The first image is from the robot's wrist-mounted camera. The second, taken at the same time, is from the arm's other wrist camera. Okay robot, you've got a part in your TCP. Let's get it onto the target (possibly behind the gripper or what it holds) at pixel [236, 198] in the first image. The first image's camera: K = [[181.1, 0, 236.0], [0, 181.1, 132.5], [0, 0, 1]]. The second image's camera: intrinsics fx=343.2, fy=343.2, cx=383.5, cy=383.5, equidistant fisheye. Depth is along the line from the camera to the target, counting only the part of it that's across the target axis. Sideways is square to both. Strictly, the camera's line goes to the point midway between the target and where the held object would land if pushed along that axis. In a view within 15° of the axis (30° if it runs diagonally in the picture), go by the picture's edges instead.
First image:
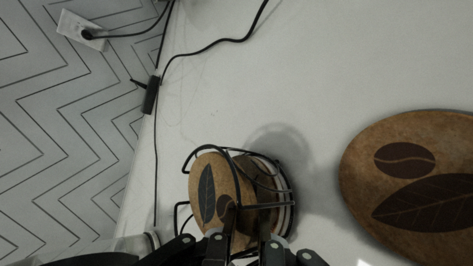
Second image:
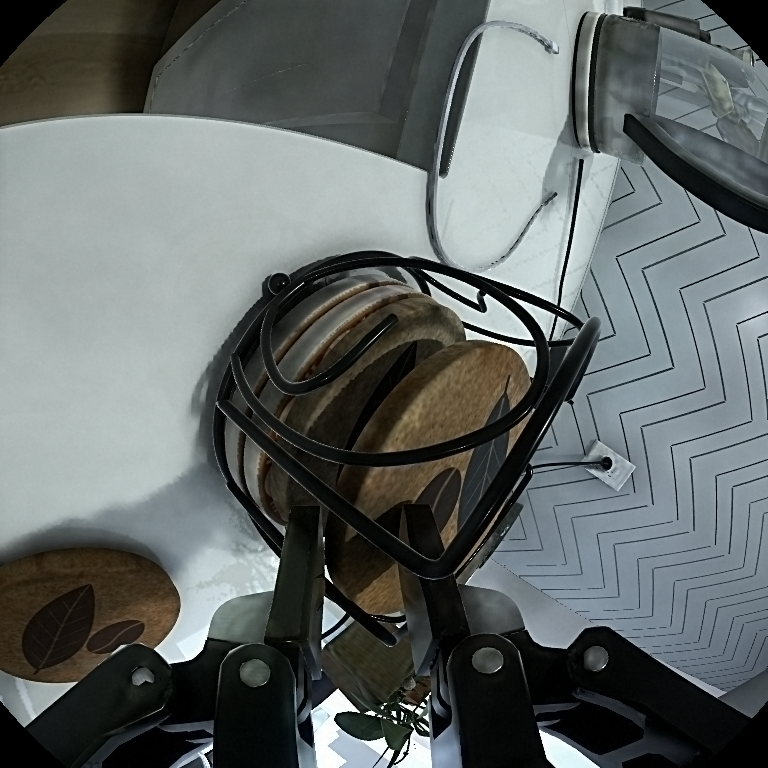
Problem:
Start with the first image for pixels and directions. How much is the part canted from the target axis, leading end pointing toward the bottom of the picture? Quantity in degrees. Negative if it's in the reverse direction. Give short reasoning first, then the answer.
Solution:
Leading end at [220, 198]
10 mm back along its center line: [212, 202]
If it were straight, that would be at [212, 199]
The difference has a component of 3.1 px toward the bottom of the picture
At about 1.08 px/mm, that's 3.1 / 1.08 = 2.9 mm
Its tail end leans asin(2.9 / 10) = 17° that way, so its leading end points toward the top of the picture
Answer: -17

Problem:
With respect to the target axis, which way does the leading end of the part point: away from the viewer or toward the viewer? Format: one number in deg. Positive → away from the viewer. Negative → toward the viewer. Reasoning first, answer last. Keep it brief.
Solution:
Leading end at [220, 198]
10 mm back along its center line: [212, 202]
If it were straight, that would be at [212, 199]
The difference has a component of 0.1 px toward the viewer
At about 0.58 px/mm, that's 0.1 / 0.58 = 0.2 mm
Its tail end leans asin(0.2 / 10) = 1° that way, so its leading end points away from the viewer
Answer: 1

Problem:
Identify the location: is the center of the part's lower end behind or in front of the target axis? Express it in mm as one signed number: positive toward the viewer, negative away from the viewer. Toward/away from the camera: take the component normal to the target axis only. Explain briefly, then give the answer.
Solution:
The first image: leading end at [220, 198], target at [236, 198]
The second image: leading end at [444, 484], target at [393, 435]
Let g be the gap along the axis, d the offset away from the first image's camera, and s the offset downward in the first image
s ≈ -0.6 mm
In the first image it looks 16.7 mm out along the axis: 0.75 g + 0.66 d = 16.7
In the second image it looks 4.1 mm across the axis (down is positive): -0.9 d - 0.43 s = 4.1
Solving: g = 26.0 mm, d = -4.3 mm
Answer: 4.3
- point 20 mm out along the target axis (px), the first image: [222, 199]
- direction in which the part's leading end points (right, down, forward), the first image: [0.69, -0.07, 0.72]
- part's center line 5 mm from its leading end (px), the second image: [456, 490]
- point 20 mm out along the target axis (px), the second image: [437, 465]
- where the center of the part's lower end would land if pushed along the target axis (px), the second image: [386, 443]
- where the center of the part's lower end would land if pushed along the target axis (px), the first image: [239, 198]

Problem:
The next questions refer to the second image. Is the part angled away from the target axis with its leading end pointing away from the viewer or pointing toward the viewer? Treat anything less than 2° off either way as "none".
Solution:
away

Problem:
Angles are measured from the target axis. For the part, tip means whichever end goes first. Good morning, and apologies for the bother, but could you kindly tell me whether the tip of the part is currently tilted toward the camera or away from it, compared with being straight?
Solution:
Away
